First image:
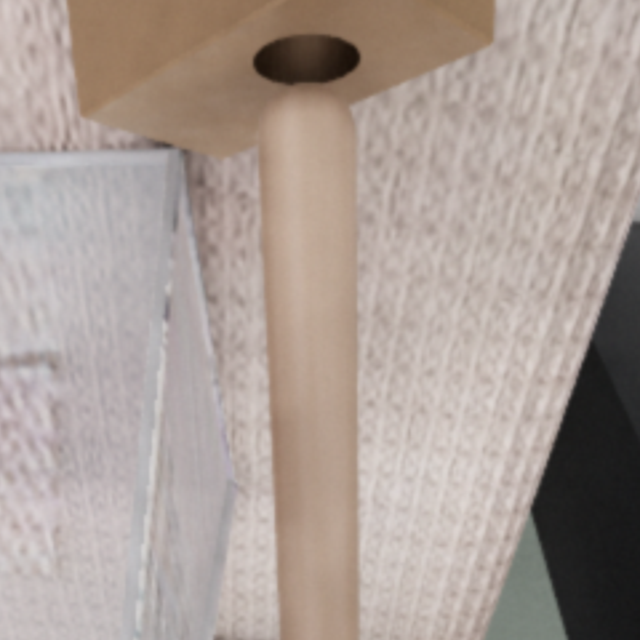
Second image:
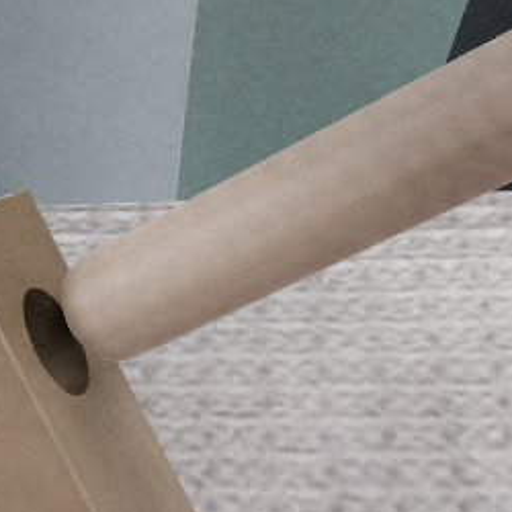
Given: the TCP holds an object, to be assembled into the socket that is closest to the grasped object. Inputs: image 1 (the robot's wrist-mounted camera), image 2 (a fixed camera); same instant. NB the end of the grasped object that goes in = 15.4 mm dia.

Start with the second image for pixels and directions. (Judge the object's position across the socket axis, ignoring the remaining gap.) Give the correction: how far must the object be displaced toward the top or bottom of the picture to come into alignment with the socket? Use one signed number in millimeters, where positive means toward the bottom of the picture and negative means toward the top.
+1.1 mm
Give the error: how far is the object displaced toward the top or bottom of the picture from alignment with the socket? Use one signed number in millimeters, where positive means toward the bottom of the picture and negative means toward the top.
-1.1 mm
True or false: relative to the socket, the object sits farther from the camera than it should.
False
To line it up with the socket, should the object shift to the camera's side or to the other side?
the other side
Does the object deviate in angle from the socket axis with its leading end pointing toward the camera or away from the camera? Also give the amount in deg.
Away, 1°
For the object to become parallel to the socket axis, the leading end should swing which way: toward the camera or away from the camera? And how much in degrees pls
Toward, 1°
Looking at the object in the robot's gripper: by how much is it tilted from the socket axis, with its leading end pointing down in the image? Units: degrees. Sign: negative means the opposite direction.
1
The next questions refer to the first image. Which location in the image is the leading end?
(305, 94)
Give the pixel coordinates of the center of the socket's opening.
(306, 61)
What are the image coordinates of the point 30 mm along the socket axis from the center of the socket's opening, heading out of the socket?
(313, 284)
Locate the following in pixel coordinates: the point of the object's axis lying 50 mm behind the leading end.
(315, 444)
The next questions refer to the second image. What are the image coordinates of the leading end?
(78, 322)
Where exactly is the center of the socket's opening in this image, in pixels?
(57, 341)
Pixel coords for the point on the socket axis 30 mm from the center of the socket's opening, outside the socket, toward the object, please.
(253, 246)
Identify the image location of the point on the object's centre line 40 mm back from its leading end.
(356, 183)
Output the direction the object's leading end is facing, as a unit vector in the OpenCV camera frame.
[-0.81, 0.41, 0.43]
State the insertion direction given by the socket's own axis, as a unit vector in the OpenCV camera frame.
[-0.82, 0.41, 0.41]
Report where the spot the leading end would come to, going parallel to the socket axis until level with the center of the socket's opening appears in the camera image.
(49, 336)
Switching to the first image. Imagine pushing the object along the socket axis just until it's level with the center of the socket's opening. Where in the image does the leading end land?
(304, 54)
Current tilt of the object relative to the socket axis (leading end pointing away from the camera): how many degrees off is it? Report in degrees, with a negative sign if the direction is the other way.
1
